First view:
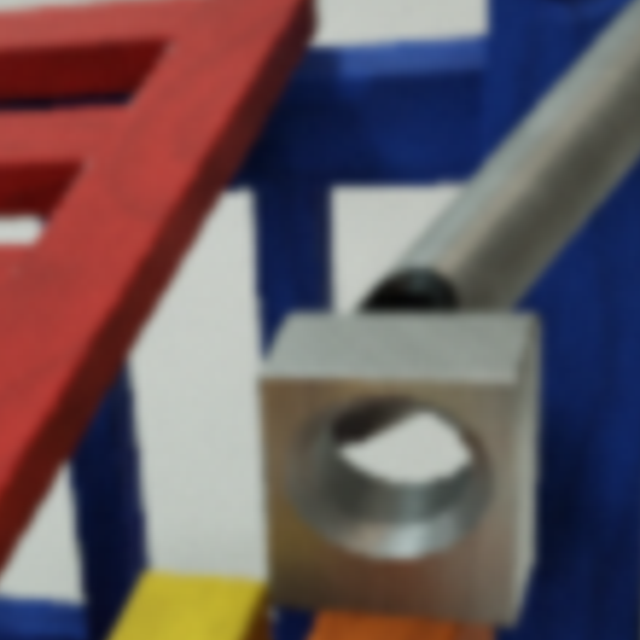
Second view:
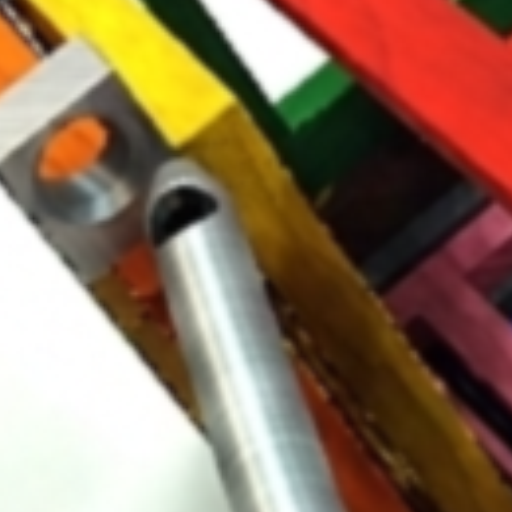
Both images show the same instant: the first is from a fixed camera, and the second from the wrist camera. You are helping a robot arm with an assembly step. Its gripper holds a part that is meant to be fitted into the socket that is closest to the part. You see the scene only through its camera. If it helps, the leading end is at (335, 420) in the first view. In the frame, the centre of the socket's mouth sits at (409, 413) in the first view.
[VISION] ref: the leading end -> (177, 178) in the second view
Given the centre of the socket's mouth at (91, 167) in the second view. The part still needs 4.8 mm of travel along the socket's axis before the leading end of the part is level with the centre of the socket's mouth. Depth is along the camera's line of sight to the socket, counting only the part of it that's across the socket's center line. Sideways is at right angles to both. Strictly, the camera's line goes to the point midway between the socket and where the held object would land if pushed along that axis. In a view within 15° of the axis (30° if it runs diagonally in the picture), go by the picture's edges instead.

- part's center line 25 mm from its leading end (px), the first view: (498, 234)
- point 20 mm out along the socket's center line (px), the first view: (464, 267)
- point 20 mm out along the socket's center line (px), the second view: (182, 271)
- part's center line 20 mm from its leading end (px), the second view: (220, 308)
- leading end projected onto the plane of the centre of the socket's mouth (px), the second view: (156, 155)
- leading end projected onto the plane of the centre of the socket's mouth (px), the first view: (320, 457)

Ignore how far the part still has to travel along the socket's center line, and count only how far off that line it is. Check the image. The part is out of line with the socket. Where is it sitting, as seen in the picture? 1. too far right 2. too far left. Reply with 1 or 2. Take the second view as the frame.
1

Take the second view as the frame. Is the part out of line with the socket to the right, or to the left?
right

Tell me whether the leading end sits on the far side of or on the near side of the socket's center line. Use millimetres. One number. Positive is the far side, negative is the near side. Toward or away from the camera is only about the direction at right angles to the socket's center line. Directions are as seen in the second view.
3.9

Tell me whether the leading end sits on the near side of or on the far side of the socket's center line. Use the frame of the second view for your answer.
far side

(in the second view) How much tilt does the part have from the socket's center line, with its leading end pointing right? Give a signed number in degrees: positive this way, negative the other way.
14
